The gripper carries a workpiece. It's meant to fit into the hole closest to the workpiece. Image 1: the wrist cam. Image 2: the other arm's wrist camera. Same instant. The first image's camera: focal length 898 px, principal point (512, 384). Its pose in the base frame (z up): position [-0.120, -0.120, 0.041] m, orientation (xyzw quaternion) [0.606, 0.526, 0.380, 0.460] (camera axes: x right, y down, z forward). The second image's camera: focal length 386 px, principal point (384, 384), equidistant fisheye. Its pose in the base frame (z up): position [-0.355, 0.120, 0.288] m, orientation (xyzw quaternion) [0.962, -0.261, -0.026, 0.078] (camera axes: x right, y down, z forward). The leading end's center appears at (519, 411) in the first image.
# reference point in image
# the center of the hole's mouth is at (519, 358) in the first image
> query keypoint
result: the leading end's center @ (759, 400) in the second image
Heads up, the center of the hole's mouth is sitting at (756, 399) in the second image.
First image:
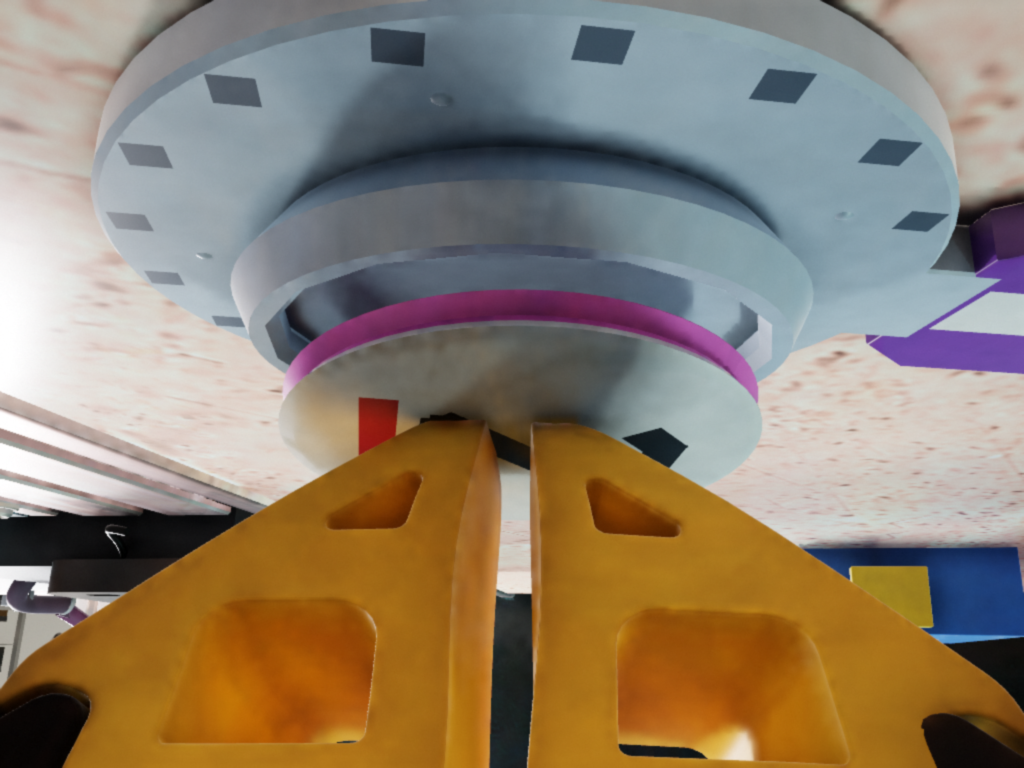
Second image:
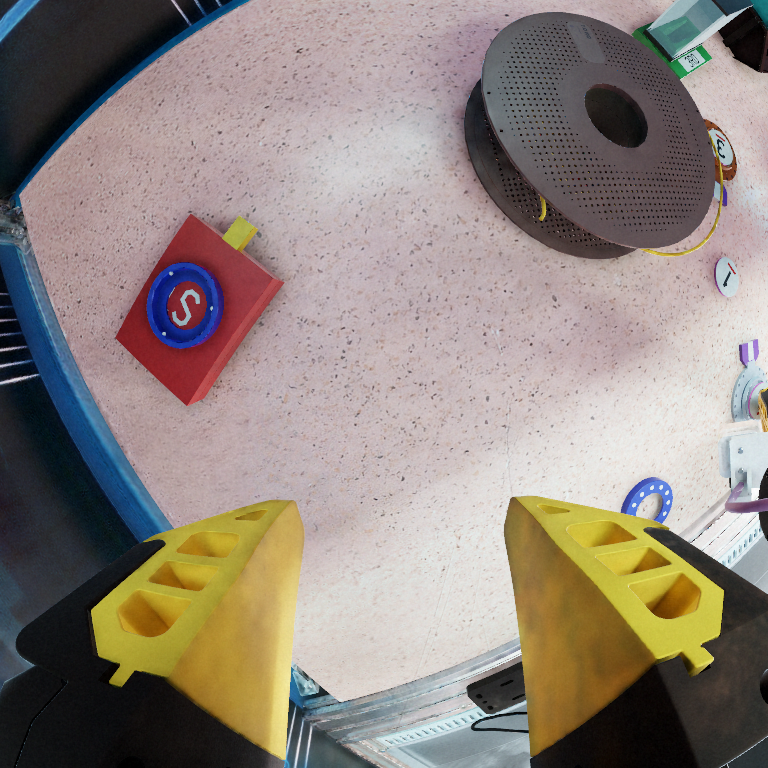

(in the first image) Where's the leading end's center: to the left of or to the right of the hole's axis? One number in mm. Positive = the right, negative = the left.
0.1
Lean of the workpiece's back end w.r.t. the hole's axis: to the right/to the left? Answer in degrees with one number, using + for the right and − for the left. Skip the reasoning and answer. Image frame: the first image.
1
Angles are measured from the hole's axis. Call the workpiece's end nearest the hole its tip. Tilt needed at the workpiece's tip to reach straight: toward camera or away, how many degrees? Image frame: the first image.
Toward, 10°
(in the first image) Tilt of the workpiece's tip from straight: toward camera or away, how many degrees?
Away, 10°
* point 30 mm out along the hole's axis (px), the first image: (511, 718)
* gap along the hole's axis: 5.0 mm
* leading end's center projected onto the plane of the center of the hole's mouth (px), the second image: (756, 399)
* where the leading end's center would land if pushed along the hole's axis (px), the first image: (521, 356)
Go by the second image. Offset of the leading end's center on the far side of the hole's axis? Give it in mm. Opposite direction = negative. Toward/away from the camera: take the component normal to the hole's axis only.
-0.4
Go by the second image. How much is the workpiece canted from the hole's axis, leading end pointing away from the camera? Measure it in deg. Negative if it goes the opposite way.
9
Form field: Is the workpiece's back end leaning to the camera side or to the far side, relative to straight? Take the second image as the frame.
The back end leans 9° to the camera side.
